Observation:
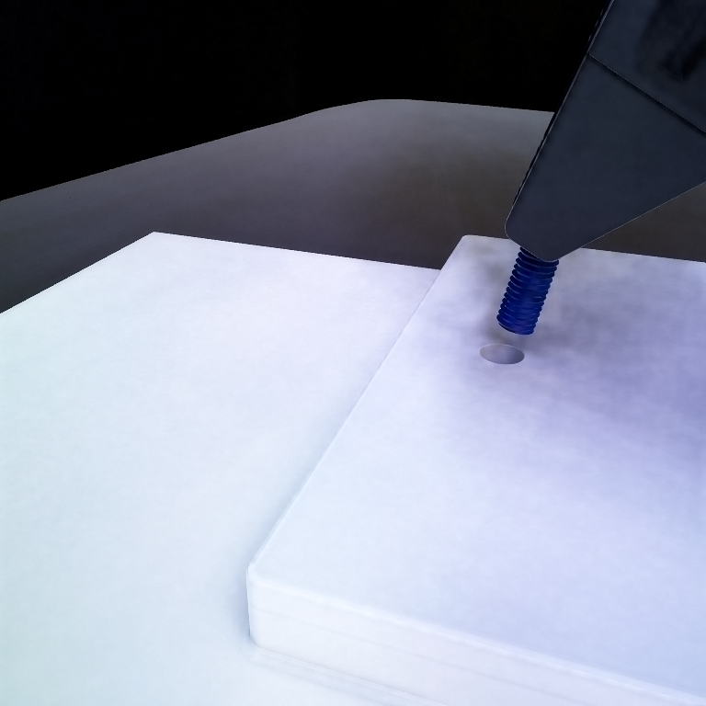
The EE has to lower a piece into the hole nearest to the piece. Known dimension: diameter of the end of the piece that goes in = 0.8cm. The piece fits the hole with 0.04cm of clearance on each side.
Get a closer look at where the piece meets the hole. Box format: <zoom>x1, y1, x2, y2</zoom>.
<zoom>420, 240, 580, 400</zoom>
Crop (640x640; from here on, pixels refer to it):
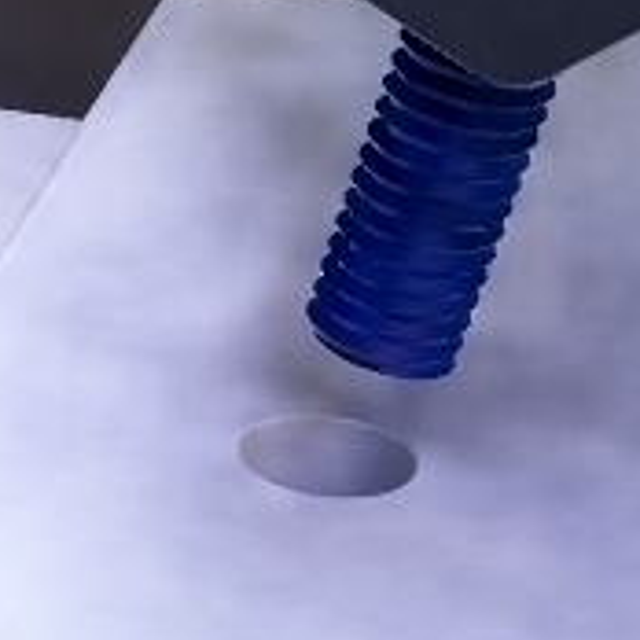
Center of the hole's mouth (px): (327, 453)
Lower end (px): (378, 340)
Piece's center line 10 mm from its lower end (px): (439, 167)
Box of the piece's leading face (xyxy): [302, 302, 455, 380]
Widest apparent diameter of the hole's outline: 177 px
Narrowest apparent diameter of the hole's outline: 79 px
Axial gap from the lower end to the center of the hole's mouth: 5.7 mm
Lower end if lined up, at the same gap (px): (339, 354)
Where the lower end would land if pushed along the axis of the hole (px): (365, 439)
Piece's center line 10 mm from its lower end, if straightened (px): (402, 160)
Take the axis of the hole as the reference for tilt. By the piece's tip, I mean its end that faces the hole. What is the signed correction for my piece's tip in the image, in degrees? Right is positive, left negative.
11°
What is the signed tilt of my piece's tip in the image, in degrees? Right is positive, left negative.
-11°
